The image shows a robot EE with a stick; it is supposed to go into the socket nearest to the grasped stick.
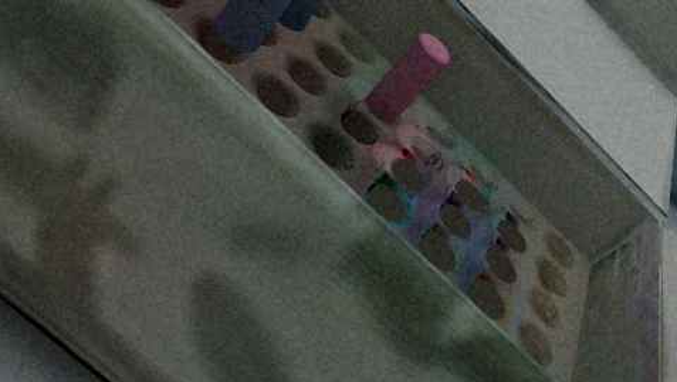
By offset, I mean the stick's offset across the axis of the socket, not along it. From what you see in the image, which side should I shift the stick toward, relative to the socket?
The left
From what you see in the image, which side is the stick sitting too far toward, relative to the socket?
The right
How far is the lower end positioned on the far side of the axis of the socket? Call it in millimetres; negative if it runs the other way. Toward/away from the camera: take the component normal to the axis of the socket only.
2.9
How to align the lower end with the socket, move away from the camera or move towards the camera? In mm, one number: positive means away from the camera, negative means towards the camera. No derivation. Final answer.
-2.9
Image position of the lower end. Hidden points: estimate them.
[237, 34]
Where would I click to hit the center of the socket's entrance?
[221, 45]
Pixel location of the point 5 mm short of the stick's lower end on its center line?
[250, 14]
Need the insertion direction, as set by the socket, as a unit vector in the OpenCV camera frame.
[-0.61, 0.52, 0.59]
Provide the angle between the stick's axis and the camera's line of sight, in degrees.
59°
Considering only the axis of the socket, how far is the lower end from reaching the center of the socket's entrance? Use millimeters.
2.0 mm
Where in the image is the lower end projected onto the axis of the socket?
[226, 37]
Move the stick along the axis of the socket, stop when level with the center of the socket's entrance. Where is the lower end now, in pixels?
[232, 42]
